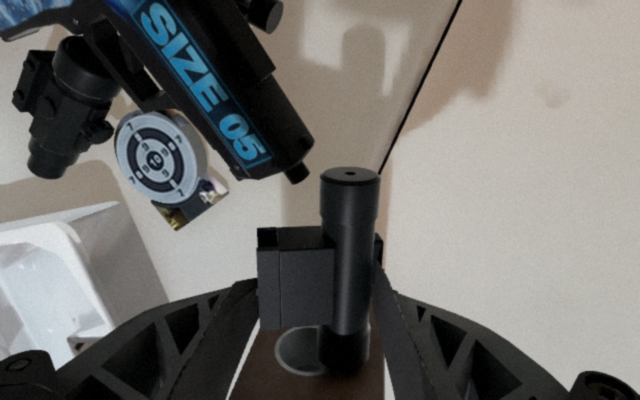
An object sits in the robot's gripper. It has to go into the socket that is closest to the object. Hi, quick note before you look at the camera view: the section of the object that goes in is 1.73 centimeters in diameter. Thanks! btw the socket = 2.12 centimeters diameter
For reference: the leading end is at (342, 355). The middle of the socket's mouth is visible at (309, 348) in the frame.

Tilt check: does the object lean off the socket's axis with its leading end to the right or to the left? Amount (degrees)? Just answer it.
0 degrees

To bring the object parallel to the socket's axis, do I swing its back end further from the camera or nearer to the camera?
nearer

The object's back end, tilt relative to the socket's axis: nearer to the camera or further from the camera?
further

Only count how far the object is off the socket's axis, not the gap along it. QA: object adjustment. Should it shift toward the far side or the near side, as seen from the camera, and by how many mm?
Far side, 4 mm

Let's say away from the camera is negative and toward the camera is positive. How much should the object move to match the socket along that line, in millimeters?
-4 mm
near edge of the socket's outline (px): (307, 371)
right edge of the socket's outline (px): (339, 349)
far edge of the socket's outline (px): (311, 327)
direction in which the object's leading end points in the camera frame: [-0.01, 0.94, 0.34]
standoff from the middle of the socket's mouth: 1 mm
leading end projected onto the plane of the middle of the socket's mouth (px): (342, 358)
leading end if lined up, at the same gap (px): (309, 344)
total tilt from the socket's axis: 2 degrees
